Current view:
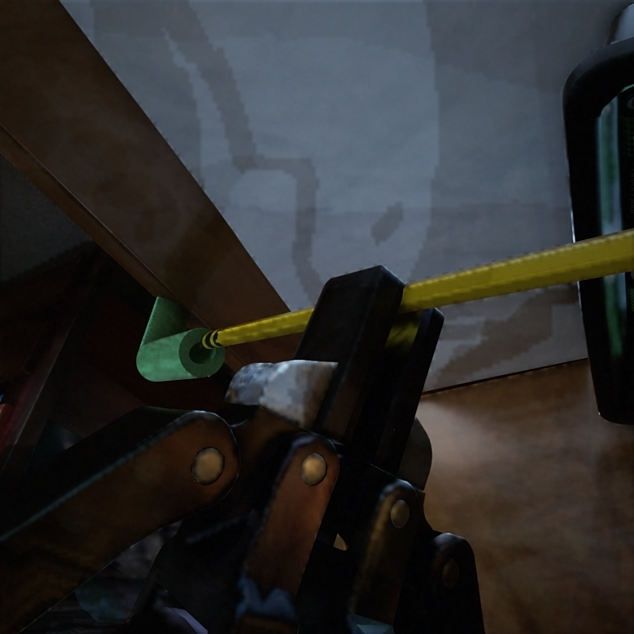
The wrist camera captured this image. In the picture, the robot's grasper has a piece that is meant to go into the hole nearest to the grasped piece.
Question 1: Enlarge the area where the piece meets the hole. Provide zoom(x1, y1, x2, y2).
zoom(160, 280, 260, 380)
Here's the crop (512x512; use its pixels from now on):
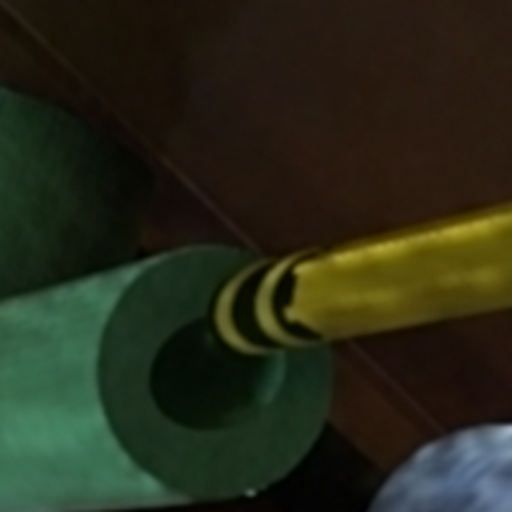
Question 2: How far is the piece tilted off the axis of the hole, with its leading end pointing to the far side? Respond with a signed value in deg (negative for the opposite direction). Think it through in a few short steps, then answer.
If it were straight, the piece would be seen about 24° from end-on
It's seen about 25° from end-on
Its back end leans 25 - 24 = 1° to the far side, so its leading end points to the near side
Answer: -1
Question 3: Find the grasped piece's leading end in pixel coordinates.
(252, 313)
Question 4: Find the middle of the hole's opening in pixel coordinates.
(218, 371)
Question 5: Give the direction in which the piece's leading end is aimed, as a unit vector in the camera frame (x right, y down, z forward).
[-0.59, 0.13, 0.79]
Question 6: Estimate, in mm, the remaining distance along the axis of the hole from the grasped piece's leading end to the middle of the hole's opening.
7.6 mm
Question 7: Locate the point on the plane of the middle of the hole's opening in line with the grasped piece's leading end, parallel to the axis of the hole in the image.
(211, 322)
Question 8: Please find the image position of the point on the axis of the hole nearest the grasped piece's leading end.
(260, 364)
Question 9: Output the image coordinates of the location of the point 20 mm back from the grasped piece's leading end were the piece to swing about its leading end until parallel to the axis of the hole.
(376, 286)
